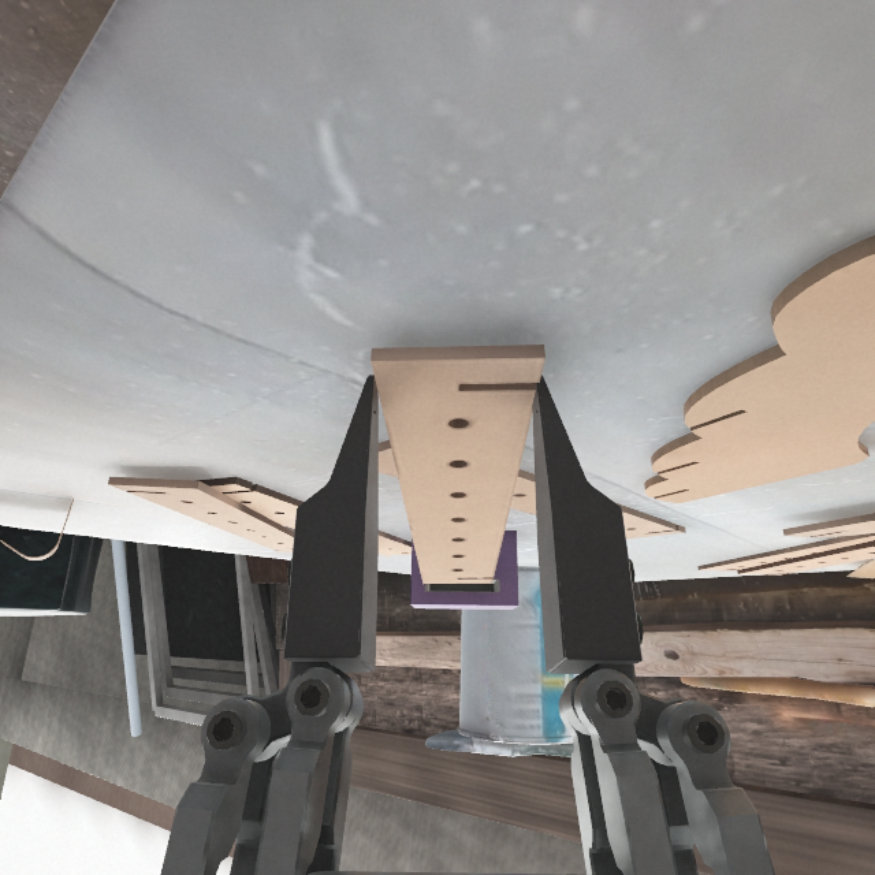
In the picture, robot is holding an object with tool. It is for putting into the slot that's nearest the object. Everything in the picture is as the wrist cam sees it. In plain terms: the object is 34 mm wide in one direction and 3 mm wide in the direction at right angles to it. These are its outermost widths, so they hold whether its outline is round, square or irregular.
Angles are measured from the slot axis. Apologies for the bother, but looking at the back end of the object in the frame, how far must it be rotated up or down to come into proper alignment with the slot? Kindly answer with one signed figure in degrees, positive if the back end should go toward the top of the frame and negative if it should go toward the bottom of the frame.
-7°
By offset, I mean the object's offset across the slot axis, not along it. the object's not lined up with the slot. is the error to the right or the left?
to the left
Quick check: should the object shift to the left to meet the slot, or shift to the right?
It should shift to the right.
